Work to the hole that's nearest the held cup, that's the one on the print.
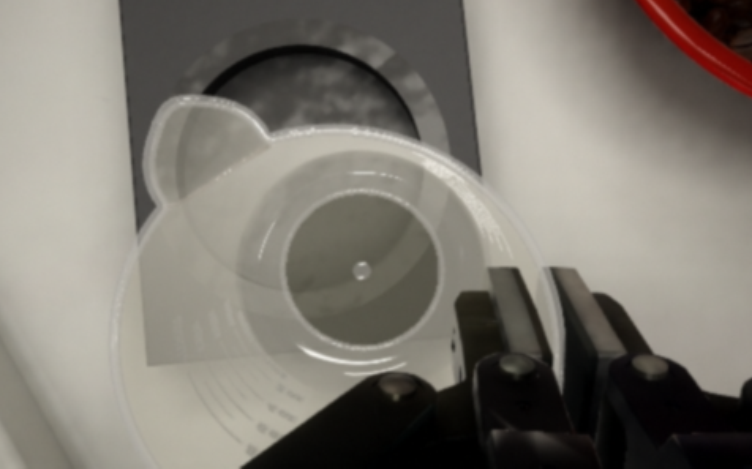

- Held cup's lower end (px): (362, 270)
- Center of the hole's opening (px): (298, 166)
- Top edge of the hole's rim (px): (299, 44)
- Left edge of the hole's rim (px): (175, 167)
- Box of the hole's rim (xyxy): [176, 45, 422, 290]
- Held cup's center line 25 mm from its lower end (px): (356, 287)
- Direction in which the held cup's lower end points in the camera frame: [0.06, -0.11, 0.99]
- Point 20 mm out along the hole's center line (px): (290, 157)
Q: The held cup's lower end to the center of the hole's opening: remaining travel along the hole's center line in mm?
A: Hard to tell from nearly end-on: about 2 to 27 mm. A side view would settle it.
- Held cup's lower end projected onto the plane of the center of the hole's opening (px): (363, 270)
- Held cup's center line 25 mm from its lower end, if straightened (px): (358, 269)
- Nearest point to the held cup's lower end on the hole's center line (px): (296, 163)
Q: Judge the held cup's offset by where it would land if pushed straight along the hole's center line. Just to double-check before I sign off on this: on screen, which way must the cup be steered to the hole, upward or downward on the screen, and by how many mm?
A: Upward, 30.3 mm
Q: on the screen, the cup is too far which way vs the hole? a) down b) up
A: a
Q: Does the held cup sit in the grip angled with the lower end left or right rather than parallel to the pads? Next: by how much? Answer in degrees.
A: Right, 4 deg
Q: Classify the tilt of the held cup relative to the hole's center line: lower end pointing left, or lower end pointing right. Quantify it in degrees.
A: Right, 1 deg
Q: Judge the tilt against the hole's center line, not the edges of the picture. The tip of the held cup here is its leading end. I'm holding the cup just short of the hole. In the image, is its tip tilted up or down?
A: Up
